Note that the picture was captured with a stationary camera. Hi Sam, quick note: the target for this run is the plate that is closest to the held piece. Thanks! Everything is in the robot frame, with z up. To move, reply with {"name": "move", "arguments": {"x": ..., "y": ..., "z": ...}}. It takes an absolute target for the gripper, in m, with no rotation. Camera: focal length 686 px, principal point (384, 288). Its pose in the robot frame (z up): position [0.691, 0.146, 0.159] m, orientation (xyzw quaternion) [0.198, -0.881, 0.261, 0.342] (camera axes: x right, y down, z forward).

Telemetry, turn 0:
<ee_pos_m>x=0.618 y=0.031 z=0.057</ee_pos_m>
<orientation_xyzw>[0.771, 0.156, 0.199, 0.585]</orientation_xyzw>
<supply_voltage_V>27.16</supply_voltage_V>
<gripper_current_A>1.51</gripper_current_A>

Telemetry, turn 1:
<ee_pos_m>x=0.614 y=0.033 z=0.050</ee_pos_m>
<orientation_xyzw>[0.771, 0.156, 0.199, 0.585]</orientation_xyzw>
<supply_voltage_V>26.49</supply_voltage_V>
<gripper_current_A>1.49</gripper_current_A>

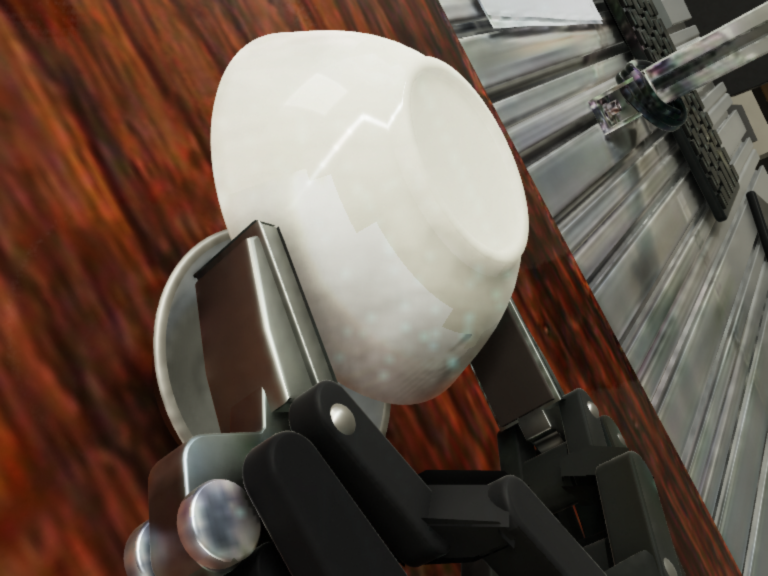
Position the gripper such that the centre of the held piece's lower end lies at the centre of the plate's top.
{"name": "move", "arguments": {"x": 0.606, "y": 0.064, "z": 0.021}}
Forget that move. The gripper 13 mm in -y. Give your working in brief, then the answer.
Now at x=0.614 y=0.033 z=0.050
Move by x=0.000 y=-0.013 z=0.000
x: 0.614 + 0.000 = 0.614
y: 0.033 - 0.013 = 0.020
z: 0.050 + 0.000 = 0.050
Final answer: {"name": "move", "arguments": {"x": 0.614, "y": 0.020, "z": 0.050}}
